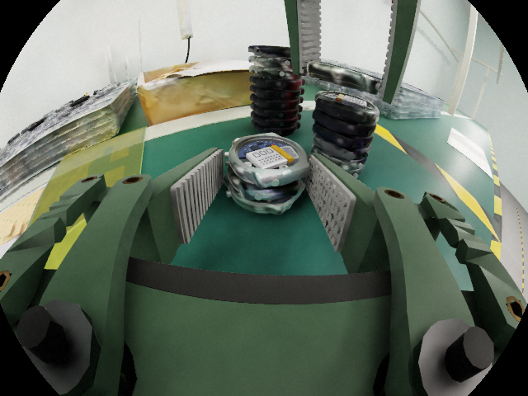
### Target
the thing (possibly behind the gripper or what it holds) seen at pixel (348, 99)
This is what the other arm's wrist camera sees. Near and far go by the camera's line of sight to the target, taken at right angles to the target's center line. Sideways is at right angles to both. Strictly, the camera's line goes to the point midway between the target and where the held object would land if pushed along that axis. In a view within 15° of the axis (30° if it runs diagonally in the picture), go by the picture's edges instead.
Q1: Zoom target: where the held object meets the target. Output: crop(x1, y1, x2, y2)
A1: crop(280, 20, 420, 160)
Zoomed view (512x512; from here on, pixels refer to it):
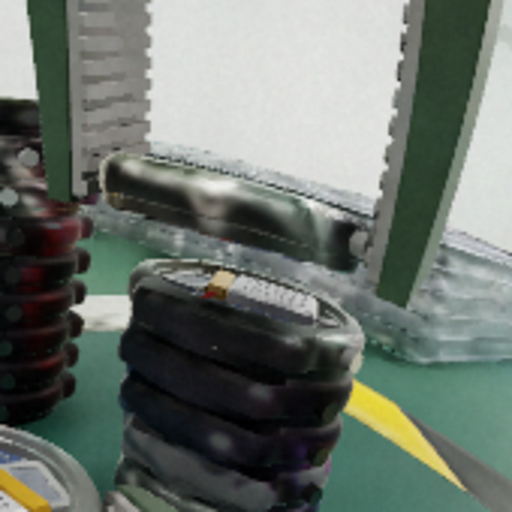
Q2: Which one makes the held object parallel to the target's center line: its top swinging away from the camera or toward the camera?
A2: toward
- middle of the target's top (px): (252, 289)
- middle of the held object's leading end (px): (229, 235)
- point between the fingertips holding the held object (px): (240, 219)
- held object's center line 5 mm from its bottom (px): (235, 207)
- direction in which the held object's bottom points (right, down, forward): [-0.10, 0.76, 0.65]
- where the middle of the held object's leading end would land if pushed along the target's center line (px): (217, 294)
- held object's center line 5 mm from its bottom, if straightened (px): (235, 206)
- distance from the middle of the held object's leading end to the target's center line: 13.7 mm
